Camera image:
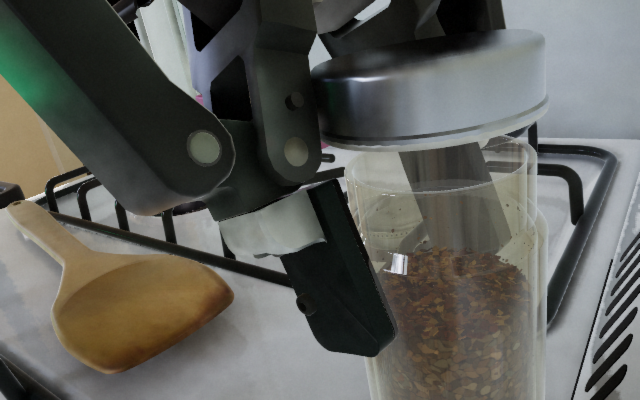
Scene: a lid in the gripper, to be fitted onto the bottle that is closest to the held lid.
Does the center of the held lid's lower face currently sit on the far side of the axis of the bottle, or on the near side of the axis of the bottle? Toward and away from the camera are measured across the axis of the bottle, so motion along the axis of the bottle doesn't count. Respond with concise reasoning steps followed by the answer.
Lower end at (425, 117), bottle at (435, 157)
Gap along the axis ≈ 8.4 mm
Pushed straight on, it lands at (429, 156)
Its miss has a component of 2.4 px to the far side
Scale that way ≈ 1.52 px/mm
Offset = 2.4 / 1.52 = 1.6 mm
Answer: Far side
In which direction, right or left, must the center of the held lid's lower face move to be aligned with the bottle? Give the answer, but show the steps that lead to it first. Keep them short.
Lower end at (425, 117), bottle at (435, 157)
Gap along the axis ≈ 8.4 mm
Pushed straight on, it lands at (429, 156)
Its miss has a component of 6.2 px left
Scale that way ≈ 4.85 px/mm
Offset = 6.2 / 4.85 = 1.3 mm
Answer: Right
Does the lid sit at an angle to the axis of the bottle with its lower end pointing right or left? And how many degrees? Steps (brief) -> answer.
Lower end at (425, 117)
10 mm back along its center line: (421, 68)
If it were straight, that would be at (421, 68)
The difference has a component of 0.5 px left
At about 5.17 px/mm, that's 0.5 / 5.17 = 0.1 mm
Its back end leans asin(0.1 / 10) = 1° that way, so its lower end points right
Answer: Right, 1°
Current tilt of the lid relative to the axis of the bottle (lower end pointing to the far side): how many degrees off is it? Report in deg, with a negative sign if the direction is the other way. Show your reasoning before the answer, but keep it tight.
If it were straight, the lid would be seen about 76° from end-on
It's seen about 77° from end-on
Its back end leans 77 - 76 = 1° to the far side, so its lower end points to the near side
Answer: -1
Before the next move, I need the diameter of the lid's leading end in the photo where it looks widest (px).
234 px
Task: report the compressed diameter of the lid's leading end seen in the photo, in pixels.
55 px
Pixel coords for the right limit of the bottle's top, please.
(536, 148)
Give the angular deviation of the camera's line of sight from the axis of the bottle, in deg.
71°
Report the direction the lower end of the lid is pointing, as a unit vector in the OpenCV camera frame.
[0.17, 0.92, 0.36]
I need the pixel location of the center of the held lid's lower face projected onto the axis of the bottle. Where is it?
(432, 118)
